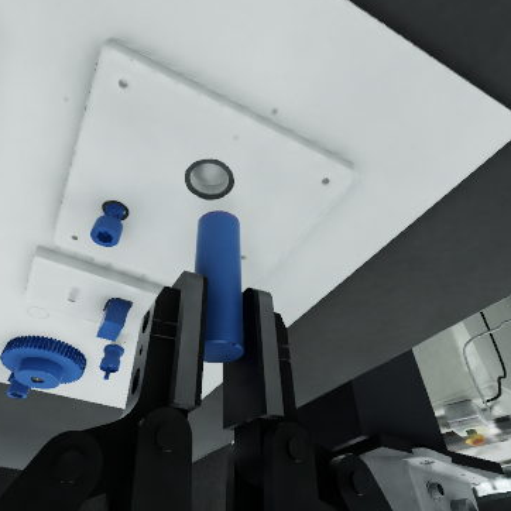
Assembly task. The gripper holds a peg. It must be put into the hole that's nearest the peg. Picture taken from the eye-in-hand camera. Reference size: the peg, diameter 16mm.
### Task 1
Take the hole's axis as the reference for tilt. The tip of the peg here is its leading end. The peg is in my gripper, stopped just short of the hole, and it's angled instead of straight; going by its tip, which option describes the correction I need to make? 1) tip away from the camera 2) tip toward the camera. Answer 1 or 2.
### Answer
1
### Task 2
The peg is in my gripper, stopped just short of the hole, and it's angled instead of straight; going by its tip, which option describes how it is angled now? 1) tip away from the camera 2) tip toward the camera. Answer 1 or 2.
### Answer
2
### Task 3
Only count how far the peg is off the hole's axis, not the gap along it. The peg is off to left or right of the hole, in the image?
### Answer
Right
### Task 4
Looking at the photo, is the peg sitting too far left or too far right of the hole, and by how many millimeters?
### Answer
Too far right, 6 mm
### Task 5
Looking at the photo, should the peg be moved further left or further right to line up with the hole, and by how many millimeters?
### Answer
Further left, 6 mm
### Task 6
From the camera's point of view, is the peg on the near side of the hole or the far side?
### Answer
The near side.
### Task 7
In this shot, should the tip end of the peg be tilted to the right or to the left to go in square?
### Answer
It should be tilted to the right.
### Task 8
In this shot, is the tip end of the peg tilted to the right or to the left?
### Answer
It's tilted to the left.
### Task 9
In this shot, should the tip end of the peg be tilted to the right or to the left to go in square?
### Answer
It should be tilted to the right.
